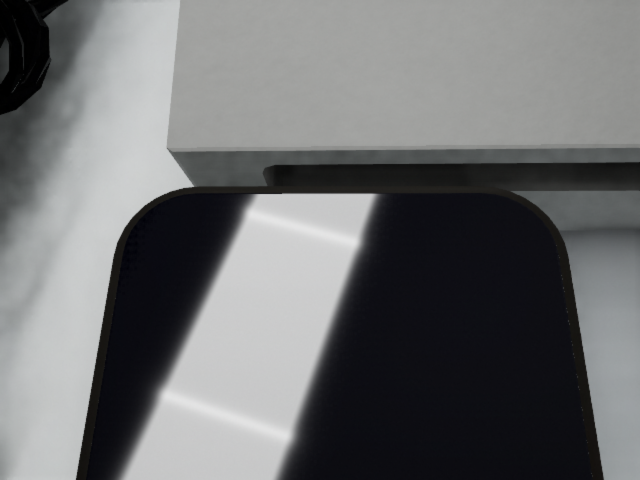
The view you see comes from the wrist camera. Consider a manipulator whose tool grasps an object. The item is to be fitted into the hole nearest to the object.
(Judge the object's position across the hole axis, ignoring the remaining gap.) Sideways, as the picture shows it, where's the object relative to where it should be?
Too far left
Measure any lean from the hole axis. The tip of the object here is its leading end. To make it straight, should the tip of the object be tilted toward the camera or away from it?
The tip should be tilted 8° toward the camera.
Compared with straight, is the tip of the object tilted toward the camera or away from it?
The tip is tilted 8° away from the camera.
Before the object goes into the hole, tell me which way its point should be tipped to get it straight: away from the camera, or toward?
Toward
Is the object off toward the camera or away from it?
toward
